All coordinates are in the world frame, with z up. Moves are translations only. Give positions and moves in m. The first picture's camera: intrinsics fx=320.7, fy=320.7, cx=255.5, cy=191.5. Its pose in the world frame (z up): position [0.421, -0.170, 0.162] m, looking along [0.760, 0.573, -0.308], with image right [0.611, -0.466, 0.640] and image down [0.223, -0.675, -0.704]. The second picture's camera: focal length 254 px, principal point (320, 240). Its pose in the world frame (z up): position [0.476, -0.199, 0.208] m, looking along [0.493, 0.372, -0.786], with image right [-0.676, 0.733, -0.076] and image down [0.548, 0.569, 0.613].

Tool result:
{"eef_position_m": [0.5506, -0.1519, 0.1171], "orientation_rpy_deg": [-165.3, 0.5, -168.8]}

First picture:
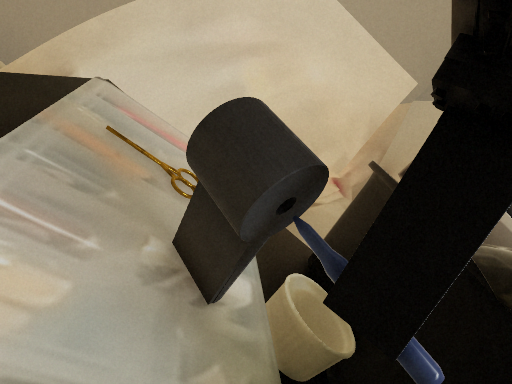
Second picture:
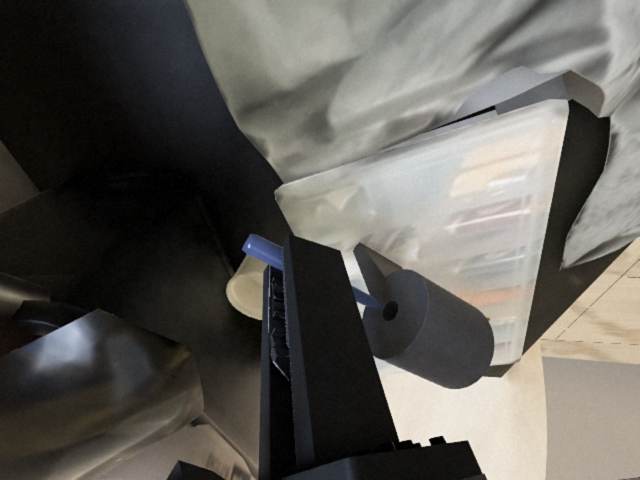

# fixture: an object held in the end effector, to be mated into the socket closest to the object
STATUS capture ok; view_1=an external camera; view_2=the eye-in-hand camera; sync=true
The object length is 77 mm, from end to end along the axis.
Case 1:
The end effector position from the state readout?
[0.5506, -0.1519, 0.1171]

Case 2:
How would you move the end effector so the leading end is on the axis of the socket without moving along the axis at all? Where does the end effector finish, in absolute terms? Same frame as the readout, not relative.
[0.5492, -0.1521, 0.1179]

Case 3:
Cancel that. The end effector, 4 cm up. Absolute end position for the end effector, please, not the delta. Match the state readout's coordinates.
[0.5506, -0.1519, 0.1571]
